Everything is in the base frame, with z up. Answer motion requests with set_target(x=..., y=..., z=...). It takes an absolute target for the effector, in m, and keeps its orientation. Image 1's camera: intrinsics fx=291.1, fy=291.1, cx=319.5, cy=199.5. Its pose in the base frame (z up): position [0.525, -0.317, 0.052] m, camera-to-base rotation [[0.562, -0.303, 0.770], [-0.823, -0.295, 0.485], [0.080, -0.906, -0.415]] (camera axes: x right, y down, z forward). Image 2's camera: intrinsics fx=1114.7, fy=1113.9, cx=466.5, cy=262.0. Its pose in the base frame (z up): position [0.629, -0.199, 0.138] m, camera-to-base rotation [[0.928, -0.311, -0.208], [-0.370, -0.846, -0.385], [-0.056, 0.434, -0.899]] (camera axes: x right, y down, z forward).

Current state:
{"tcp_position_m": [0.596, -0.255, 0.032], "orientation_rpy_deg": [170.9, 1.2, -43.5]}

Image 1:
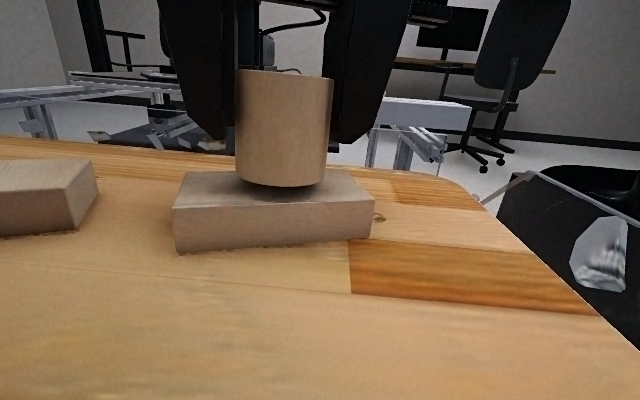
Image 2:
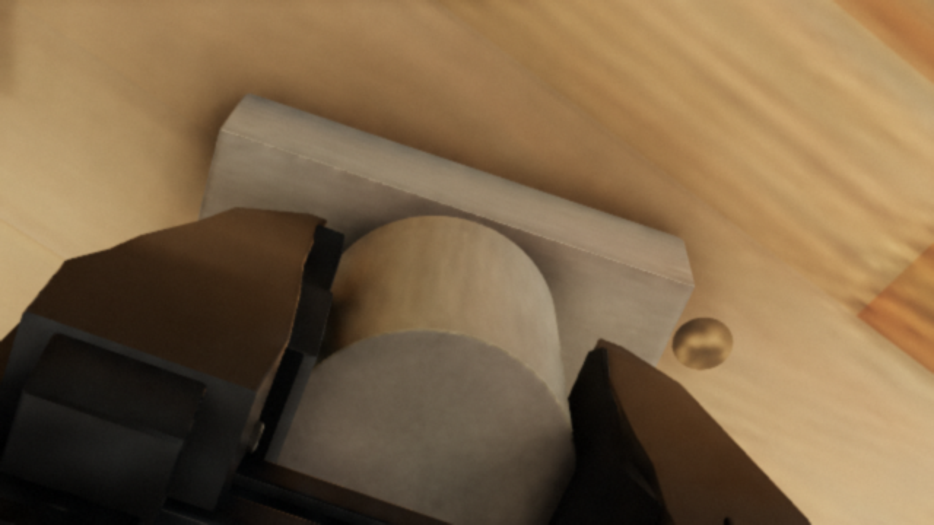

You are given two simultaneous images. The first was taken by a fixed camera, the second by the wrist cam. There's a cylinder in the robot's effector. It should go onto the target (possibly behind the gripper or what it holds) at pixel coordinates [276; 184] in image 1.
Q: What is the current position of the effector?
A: [0.596, -0.255, 0.032]
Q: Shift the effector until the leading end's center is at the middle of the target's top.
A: set_target(x=0.595, y=-0.254, z=0.028)
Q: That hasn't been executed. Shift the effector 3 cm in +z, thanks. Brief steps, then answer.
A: Now at [0.596, -0.255, 0.032]
Move by [0.000, 0.000, 0.030]
x: 0.596 + 0.000 = 0.596
y: -0.255 + 0.000 = -0.255
z: 0.032 + 0.030 = 0.062
Answer: set_target(x=0.596, y=-0.255, z=0.062)
